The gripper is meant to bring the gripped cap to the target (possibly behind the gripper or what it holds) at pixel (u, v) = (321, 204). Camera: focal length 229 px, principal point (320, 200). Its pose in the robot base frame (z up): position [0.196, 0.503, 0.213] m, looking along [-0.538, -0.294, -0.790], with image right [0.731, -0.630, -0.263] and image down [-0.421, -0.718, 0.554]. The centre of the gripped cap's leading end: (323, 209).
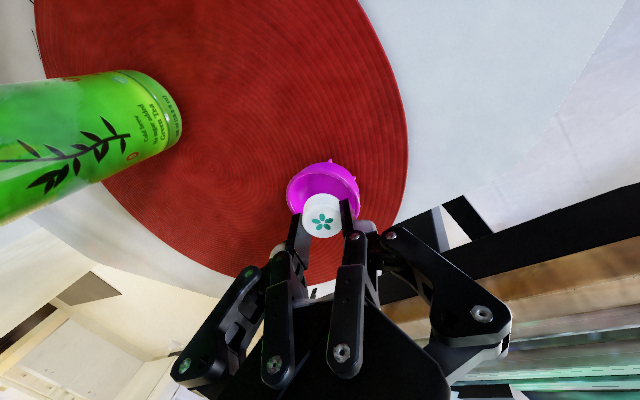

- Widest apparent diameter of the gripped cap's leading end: 39 px
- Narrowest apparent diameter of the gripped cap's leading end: 32 px
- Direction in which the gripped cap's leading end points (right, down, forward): [0.03, -0.53, 0.84]
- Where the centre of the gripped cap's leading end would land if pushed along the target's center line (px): (325, 205)

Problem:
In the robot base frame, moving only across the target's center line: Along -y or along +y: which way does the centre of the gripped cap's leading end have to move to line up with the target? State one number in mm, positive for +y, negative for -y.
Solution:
3
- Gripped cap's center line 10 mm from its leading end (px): (322, 217)

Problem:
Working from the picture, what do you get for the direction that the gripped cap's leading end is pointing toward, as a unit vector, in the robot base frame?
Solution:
[-0.21, 0.11, -0.97]

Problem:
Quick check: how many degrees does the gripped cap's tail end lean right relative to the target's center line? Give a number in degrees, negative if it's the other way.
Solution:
12

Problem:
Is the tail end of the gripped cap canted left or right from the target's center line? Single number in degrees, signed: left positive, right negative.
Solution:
-12

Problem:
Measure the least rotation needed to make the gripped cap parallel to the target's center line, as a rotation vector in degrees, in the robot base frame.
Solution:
[-7, -12, 0]

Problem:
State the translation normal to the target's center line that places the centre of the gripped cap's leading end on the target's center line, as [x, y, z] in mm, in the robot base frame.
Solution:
[-1.8, 2.5, 0.0]
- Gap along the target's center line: 6 mm
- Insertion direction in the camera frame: [0.26, -0.55, 0.79]

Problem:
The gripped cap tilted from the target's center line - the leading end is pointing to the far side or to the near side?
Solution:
Far side

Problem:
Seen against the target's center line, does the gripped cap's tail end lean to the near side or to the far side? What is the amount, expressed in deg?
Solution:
7° to the near side

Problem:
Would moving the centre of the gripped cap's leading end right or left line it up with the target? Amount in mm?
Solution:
3 mm left

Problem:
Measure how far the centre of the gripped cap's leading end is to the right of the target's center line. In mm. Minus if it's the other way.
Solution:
3
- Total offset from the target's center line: 3 mm
